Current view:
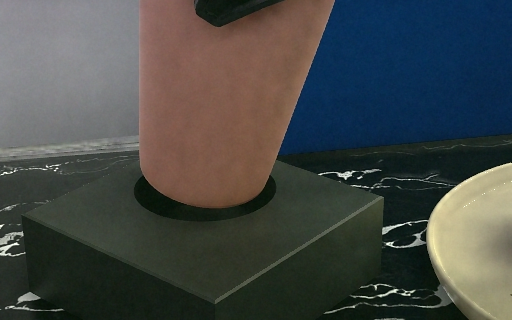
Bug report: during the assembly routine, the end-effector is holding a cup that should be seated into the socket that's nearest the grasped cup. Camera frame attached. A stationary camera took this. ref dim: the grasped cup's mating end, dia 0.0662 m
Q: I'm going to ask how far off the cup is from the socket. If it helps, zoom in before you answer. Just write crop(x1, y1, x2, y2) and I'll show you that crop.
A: crop(40, 0, 330, 290)
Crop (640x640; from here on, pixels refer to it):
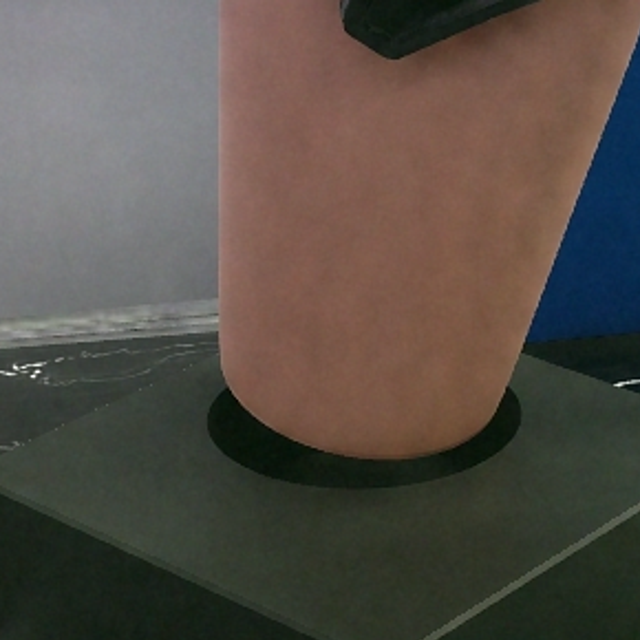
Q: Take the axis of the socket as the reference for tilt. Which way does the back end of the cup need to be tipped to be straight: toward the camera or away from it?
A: The back end needs to be tipped away from the camera.
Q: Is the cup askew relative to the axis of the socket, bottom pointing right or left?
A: left
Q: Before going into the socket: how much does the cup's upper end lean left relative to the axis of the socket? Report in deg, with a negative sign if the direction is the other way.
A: -10
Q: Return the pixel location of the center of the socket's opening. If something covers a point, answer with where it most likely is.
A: (364, 414)
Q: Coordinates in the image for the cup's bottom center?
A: (360, 372)
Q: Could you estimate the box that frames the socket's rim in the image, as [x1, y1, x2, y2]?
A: [206, 347, 520, 488]
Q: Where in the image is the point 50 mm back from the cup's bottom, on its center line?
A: (398, 175)
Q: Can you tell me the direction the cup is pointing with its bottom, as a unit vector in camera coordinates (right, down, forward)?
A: [-0.18, 0.80, 0.58]
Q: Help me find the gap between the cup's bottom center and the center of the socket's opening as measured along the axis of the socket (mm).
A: 9.9 mm
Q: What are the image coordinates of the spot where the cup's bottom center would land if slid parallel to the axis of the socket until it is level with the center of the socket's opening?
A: (362, 414)
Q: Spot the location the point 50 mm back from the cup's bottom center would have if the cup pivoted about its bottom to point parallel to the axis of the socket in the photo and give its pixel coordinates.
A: (354, 151)
